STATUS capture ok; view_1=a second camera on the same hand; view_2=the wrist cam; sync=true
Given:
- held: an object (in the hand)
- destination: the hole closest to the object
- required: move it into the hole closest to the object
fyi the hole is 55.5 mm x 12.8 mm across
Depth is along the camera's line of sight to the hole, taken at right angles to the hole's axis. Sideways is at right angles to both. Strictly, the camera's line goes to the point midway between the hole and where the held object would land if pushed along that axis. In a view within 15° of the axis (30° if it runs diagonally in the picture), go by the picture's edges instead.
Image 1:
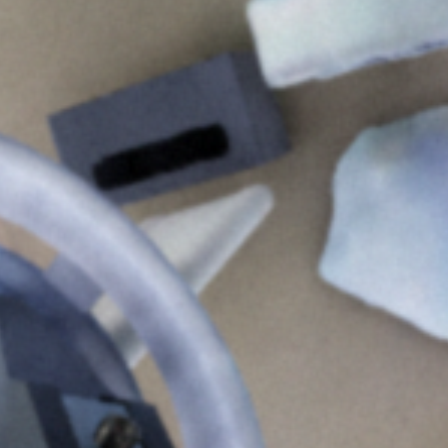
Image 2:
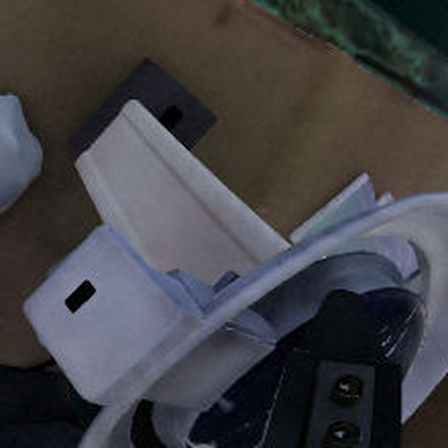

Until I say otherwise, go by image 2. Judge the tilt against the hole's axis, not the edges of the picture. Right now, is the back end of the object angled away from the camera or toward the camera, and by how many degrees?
Toward the camera, 4 degrees
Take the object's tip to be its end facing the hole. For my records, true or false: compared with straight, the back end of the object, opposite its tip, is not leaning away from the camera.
True
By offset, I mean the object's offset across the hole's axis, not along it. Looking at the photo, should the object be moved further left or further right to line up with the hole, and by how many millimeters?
Further right, 16.0 mm
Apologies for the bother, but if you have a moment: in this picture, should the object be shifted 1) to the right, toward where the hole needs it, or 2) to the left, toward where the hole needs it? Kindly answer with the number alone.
1
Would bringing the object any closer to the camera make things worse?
Yes
